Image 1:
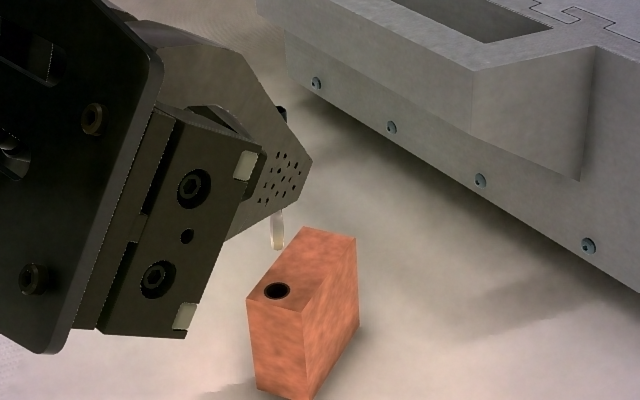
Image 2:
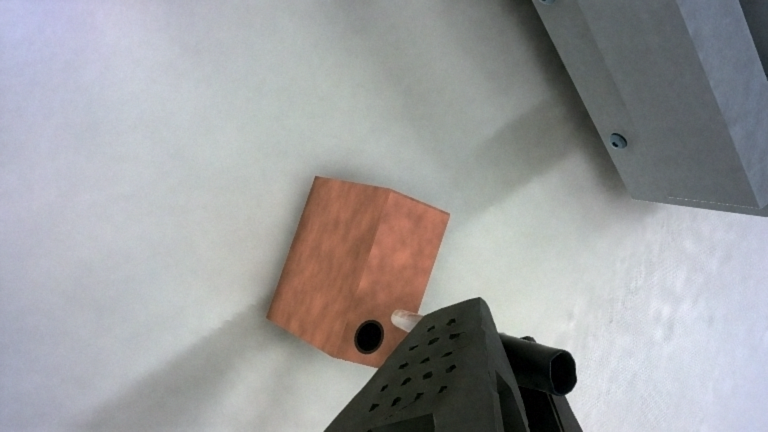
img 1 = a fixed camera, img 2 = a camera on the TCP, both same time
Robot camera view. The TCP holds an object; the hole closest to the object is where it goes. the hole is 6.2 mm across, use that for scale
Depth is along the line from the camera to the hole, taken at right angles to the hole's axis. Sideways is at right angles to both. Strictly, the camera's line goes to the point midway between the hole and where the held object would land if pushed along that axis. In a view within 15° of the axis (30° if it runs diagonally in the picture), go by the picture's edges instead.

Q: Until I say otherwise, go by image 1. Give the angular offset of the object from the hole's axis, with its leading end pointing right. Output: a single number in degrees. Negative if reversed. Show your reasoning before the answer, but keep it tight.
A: Leading end at [277, 248]
10 mm back along its center line: [277, 218]
If it were straight, that would be at [274, 219]
The difference has a component of 2.4 px right
At about 3.61 px/mm, that's 2.4 / 3.61 = 0.7 mm
Its rear end leans asin(0.7 / 10) = 4° that way, so its leading end points left
Answer: -4
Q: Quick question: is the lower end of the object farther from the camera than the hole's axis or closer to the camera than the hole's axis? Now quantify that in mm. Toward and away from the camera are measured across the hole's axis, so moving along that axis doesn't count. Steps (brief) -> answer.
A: Image 1: leading end at [277, 248], hole at [277, 290]
Image 2: leading end at [396, 317], hole at [369, 337]
Let g be the gap along the axis, d the offset away from image 1's camera, and s the offset to the right in image 1
s ≈ 1.4 mm
In image 1 it looks 11.8 mm out along the axis: 0.78 g + 0.63 d = 11.8
In image 2 it looks 3.1 mm out along the axis: 0.58 g - 0.52 d + 0.63 s = 3.1
Solving: g = 9.8 mm, d = 6.6 mm
Answer: Farther, 6.6 mm
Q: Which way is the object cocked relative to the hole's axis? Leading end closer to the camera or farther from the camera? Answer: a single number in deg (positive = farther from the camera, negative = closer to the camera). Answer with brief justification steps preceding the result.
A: Leading end at [277, 248]
10 mm back along its center line: [277, 218]
If it were straight, that would be at [274, 219]
The difference has a component of 1.0 px farther from the camera
At about 2.07 px/mm, that's 1.0 / 2.07 = 0.5 mm
Its rear end leans asin(0.5 / 10) = 3° that way, so its leading end points closer to the camera
Answer: -3
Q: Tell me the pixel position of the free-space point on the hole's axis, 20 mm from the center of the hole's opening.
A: [271, 233]
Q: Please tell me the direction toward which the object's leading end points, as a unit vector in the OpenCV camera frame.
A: [0.00, 0.86, 0.52]
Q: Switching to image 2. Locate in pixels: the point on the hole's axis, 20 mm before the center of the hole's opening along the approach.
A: [423, 363]
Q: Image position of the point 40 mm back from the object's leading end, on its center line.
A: [545, 360]
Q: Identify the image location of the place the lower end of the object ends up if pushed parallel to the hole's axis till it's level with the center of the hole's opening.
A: [370, 306]
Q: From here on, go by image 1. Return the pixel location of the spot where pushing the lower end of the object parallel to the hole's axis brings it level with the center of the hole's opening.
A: [280, 275]
